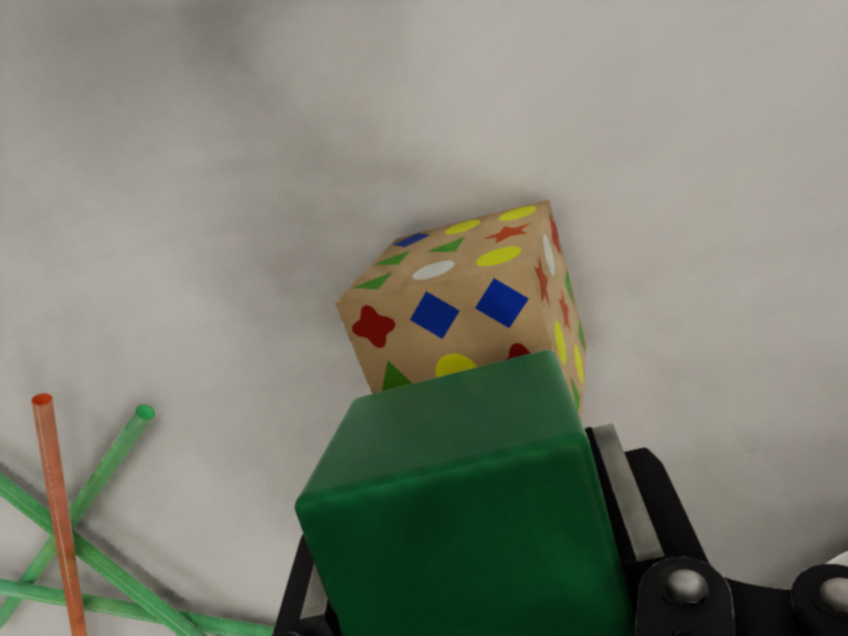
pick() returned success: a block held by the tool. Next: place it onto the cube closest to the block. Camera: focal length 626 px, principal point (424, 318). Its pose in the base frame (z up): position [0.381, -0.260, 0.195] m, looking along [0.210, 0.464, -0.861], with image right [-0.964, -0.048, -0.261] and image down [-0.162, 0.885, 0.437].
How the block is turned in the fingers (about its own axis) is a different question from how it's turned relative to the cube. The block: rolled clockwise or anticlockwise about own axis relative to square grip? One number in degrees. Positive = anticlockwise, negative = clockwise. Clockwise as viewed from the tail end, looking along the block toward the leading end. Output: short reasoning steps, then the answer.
Across its leading end, its midline runs from (381, 488) to (578, 442)
Square in the fingers, that would run from (381, 487) to (578, 443)
So it's rolled about 0°
Answer: 0

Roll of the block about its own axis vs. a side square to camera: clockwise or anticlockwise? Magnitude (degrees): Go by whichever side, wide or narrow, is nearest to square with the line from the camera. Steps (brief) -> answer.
Across its leading end, its midline runs from (381, 488) to (578, 442)
Square to the camera, that would run from (376, 461) to (581, 470)
So it's rolled about 17° anticlockwise
Answer: Anticlockwise, 17 degrees

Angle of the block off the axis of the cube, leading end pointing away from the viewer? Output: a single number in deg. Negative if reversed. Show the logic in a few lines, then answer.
Leading end at (477, 466)
30 mm back along its center line: (476, 536)
If it were straight, that would be at (449, 561)
The difference has a component of 27.9 px toward the viewer
At about 3.53 px/mm, that's 27.9 / 3.53 = 7.9 mm
Its tail end leans asin(7.9 / 30) = 15° that way, so its leading end points away from the viewer
Answer: 15

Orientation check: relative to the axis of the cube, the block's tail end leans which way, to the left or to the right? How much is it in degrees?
Right, 6 degrees

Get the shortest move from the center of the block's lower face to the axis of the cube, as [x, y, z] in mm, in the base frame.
[10.5, -12.0, 0.0]

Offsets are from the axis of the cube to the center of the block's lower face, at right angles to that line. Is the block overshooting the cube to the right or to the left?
right

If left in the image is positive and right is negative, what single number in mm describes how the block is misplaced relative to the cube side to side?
-12.7 mm

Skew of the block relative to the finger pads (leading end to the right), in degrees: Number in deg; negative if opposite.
0

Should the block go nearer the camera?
Yes

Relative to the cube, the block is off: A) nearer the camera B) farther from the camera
B

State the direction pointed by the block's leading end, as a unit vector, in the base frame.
[0.15, 0.24, -0.96]

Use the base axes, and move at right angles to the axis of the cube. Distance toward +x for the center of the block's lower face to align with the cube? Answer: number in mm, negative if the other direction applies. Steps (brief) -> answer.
Move to the right ≈ -12.7 mm, along [-0.98, 0.19, 0.00]
Move away from the viewer ≈ -9.8 mm, along [0.19, 0.98, 0.00]
x: -12.7 × -0.98 + -9.8 × 0.19 = 10.6 mm
Answer: 10.6

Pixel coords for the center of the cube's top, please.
(456, 374)

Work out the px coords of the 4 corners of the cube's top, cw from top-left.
(332, 304), (529, 260), (581, 445), (398, 464)

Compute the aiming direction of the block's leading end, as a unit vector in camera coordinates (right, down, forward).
[0.09, -0.23, 0.97]

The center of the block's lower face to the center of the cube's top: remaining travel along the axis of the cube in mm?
19.9 mm

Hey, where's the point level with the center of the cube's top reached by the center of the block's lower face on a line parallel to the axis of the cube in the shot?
(491, 419)

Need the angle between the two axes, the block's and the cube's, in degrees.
16 degrees
